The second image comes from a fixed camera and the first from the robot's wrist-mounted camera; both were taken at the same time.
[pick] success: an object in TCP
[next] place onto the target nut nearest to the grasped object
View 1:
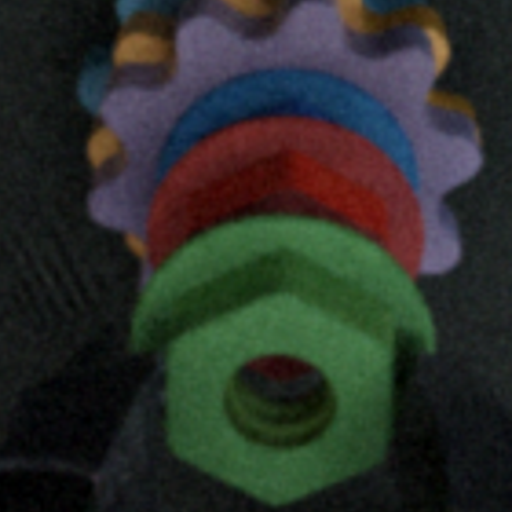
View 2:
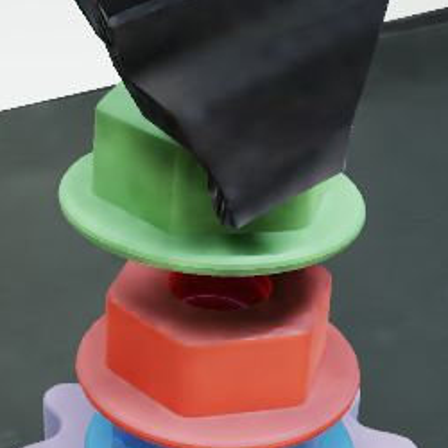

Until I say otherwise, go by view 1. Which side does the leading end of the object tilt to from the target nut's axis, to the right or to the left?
right
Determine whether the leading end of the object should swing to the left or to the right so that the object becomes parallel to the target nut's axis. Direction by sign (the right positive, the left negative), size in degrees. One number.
-2
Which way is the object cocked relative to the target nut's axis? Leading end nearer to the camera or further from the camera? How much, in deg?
further, 2°
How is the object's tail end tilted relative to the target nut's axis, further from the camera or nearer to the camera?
nearer
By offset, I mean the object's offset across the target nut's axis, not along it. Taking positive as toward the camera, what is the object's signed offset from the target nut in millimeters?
-1.8 mm
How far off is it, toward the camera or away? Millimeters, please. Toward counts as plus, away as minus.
-1.8 mm
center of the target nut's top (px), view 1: (285, 289)
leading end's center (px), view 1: (282, 345)
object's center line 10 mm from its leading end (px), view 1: (279, 390)
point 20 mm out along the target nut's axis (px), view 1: (286, 380)
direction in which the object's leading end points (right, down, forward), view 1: [-0.02, -0.23, 0.97]
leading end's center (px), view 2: (208, 207)
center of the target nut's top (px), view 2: (219, 281)
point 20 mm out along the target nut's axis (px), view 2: (229, 125)
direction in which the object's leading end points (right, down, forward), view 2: [0.00, 0.87, 0.49]
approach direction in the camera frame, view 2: [0.03, 0.86, 0.52]
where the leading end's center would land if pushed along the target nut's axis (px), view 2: (204, 280)
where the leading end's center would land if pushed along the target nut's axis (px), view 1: (282, 302)
